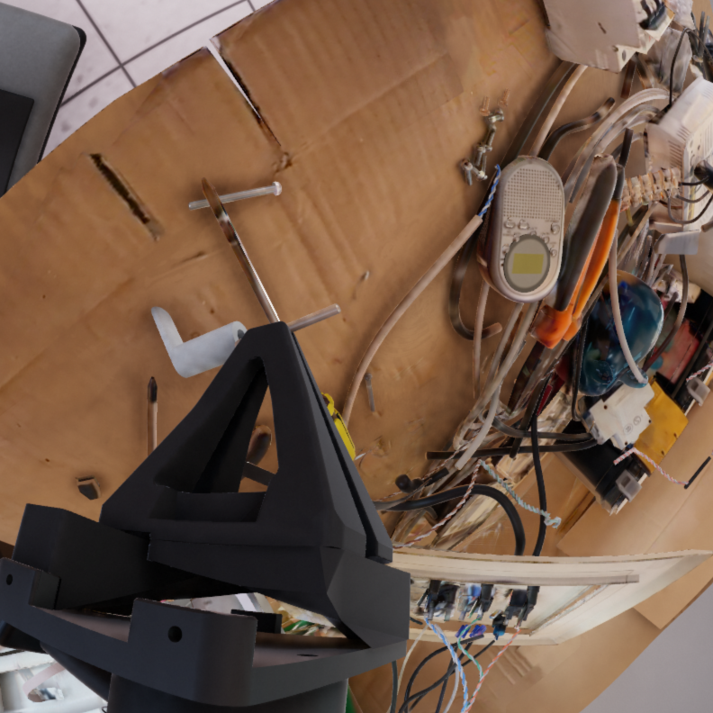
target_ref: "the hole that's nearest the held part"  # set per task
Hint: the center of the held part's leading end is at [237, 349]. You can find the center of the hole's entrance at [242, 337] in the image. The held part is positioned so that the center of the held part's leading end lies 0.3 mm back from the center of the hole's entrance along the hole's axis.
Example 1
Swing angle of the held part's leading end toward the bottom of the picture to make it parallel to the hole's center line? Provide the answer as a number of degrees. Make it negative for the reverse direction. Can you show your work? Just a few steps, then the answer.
Leading end at [237, 349]
30 mm back along its center line: [316, 316]
If it were straight, that would be at [315, 317]
The difference has a component of 1.1 px toward the top of the picture
At about 3.14 px/mm, that's 1.1 / 3.14 = 0.4 mm
Its tail end leans asin(0.4 / 30) = 1° that way, so its leading end points toward the bottom of the picture
=> -1
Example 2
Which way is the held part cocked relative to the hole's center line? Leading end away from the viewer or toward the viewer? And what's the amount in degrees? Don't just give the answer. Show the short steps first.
If it were straight, the held part would be seen about 63° from end-on
It's seen about 66° from end-on
Its tail end leans 66 - 63 = 3° away from the viewer, so its leading end points toward the viewer
=> 3° toward
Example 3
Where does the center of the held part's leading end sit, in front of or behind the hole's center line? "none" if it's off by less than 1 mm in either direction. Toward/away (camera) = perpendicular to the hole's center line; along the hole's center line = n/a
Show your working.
Leading end at [237, 349], hole at [242, 337]
Gap along the axis ≈ 0.3 mm
Pushed straight in, it lands at [236, 349]
Its miss has a component of 9.9 px toward the viewer
Scale that way ≈ 1.28 px/mm
Offset = 9.9 / 1.28 = 7.7 mm
=> in front
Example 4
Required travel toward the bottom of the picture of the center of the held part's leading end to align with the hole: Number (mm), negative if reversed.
-3.0
